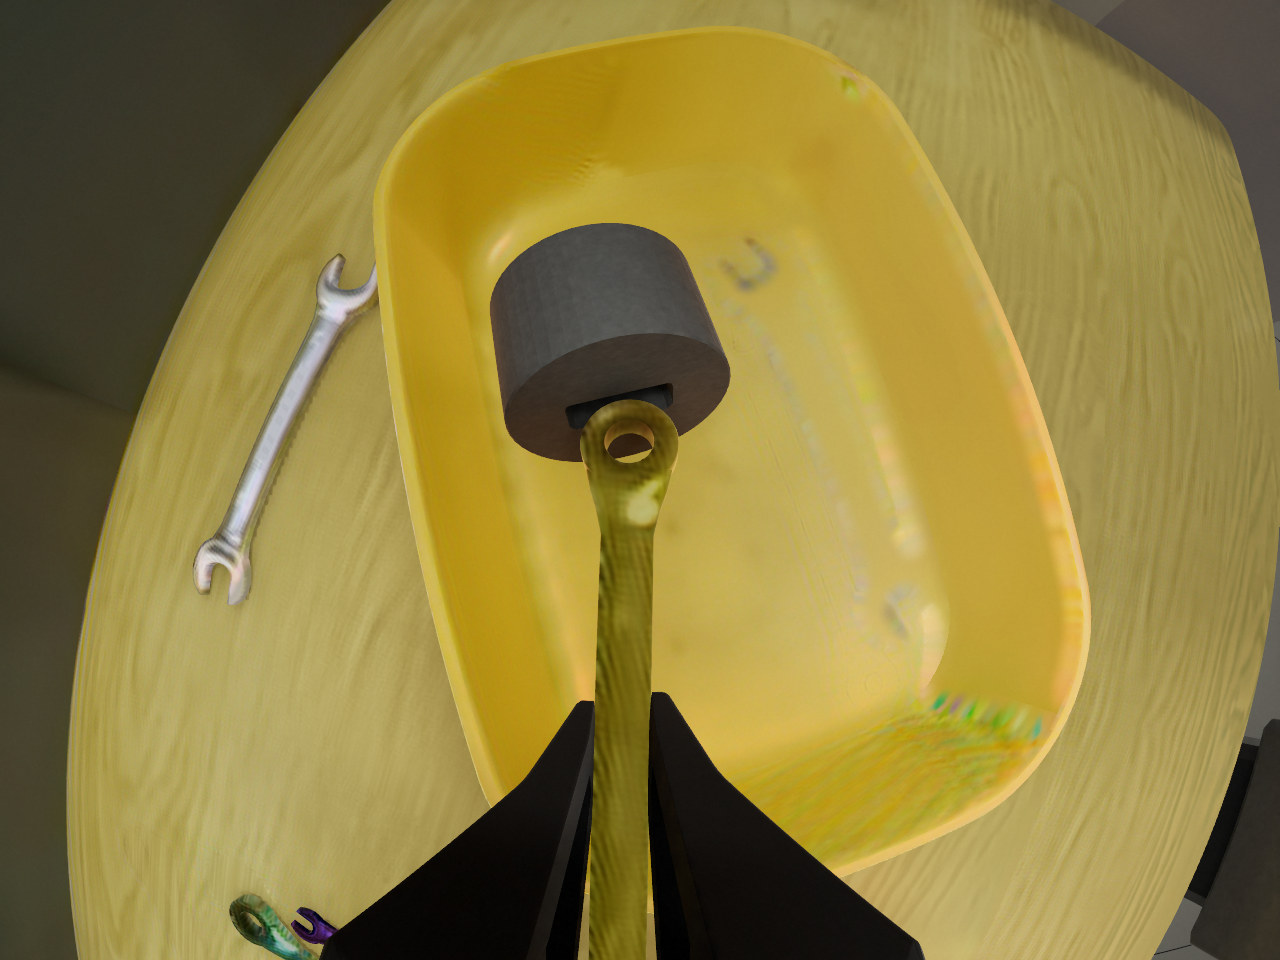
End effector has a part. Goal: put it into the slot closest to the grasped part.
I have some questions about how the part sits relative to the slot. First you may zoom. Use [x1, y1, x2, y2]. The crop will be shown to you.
[430, 240, 970, 780]
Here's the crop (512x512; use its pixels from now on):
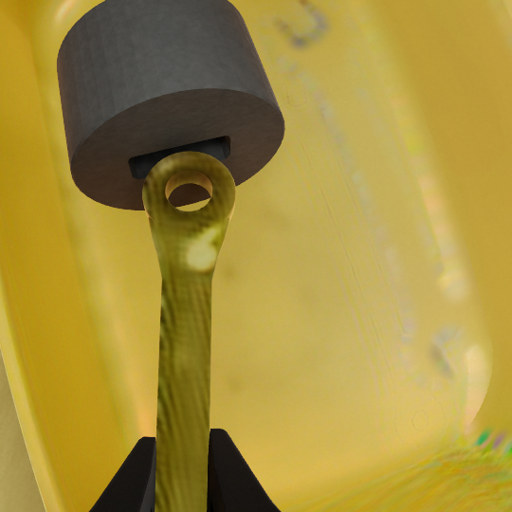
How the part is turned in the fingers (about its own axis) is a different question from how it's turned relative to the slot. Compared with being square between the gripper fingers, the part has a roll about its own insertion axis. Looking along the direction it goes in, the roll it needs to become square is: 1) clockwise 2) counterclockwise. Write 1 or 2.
1
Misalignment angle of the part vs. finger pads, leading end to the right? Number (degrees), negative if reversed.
0
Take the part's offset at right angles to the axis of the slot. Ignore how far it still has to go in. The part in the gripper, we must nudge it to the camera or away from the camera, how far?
Away from the camera, 6 mm.
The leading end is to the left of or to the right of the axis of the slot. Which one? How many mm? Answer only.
3 mm right
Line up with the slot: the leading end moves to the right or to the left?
Left
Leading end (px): (190, 156)
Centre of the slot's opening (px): (180, 158)
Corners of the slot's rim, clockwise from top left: (126, 158), (230, 134), (230, 158), (133, 181)
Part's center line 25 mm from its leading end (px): (188, 247)
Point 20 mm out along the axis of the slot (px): (198, 223)
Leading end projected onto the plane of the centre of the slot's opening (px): (186, 143)
